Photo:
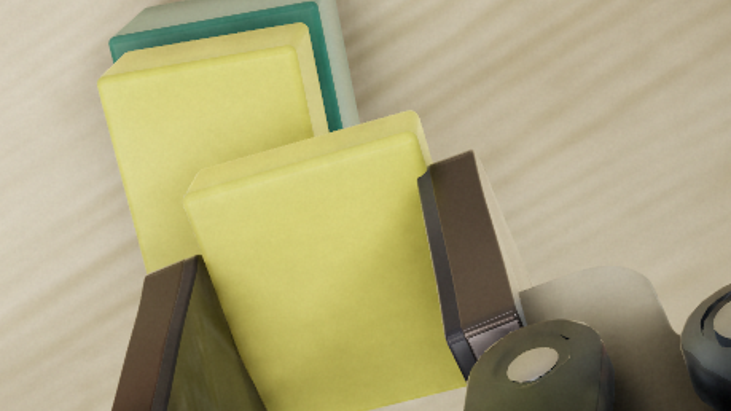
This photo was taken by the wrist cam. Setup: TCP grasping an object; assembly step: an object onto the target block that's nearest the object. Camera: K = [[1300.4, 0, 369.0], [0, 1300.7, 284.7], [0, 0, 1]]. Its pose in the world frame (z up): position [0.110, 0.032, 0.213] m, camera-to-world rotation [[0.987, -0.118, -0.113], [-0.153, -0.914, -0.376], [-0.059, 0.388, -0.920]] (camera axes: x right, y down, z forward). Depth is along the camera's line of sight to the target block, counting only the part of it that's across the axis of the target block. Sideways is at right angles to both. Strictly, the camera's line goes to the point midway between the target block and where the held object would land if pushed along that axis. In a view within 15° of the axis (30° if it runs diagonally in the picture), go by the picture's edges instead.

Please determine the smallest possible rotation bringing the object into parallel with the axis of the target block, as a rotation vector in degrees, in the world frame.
[0, 0, 0]
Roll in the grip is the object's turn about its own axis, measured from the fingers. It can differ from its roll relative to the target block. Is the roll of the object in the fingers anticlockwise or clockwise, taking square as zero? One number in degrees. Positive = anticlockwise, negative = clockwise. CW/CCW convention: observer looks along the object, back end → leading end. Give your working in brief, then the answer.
Across its leading end, its midline runs from [238, 287] to [453, 229]
Square in the fingers, that would run from [242, 296] to [450, 219]
So it's rolled about 6° clockwise
Answer: -6
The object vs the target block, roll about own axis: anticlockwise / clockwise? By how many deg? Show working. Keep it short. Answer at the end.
Across its leading end, its midline runs from [238, 287] to [453, 229]
Matched to the target block, that would run from [235, 275] to [456, 241]
So it's rolled about 7° anticlockwise
Answer: Anticlockwise, 7°
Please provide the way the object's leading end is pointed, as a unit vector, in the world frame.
[-0.01, -0.01, -1.00]
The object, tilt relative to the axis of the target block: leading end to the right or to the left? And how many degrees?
0°
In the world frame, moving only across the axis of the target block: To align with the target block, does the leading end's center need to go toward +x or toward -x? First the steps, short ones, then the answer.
Move to the right ≈ -19.0 mm, along [0.87, -0.49, 0.00]
Move away from the viewer ≈ 3.3 mm, along [-0.49, -0.87, 0.00]
x: -19.0 × 0.87 + 3.3 × -0.49 = -18.1 mm
Answer: -x
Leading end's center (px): [344, 258]
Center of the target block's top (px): [219, 176]
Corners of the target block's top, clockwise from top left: [91, 78], [295, 44], [340, 269], [150, 297]
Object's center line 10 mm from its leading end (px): [338, 289]
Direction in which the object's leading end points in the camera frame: [0.05, -0.38, 0.92]
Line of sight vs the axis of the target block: 21°
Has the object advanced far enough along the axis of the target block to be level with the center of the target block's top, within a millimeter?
No
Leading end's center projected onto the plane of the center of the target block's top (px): [356, 202]
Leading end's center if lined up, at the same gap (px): [191, 228]
